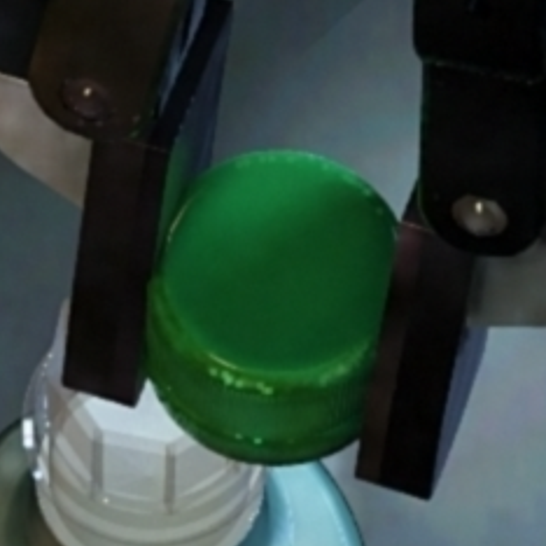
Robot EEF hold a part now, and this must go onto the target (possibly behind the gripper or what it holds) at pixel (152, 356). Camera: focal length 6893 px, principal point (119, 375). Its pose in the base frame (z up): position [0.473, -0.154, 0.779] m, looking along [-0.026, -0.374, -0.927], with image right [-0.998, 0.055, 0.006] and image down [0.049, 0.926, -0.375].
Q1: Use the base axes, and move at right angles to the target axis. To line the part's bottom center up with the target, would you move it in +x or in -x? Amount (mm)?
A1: 11.5 mm +x
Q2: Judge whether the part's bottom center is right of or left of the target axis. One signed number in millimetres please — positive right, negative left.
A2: 11.7
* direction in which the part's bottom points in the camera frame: [0.00, 0.37, 0.93]
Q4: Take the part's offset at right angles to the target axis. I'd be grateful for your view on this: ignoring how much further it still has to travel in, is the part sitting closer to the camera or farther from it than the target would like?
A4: closer
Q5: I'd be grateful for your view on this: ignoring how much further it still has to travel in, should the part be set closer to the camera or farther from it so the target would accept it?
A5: farther
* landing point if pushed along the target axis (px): (273, 372)
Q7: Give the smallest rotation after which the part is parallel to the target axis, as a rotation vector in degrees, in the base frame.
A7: [0, 0, 0]
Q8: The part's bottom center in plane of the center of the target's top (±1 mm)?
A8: no
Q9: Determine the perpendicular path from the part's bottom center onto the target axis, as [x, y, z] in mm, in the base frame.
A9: [11.5, -2.3, 0.0]
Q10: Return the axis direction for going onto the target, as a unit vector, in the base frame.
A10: [0.00, 0.00, -1.00]
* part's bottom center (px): (274, 346)
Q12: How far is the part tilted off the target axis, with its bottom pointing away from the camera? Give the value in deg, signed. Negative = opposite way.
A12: 0.1
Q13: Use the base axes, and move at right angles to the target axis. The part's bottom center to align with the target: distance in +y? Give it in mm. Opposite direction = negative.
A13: -2.3
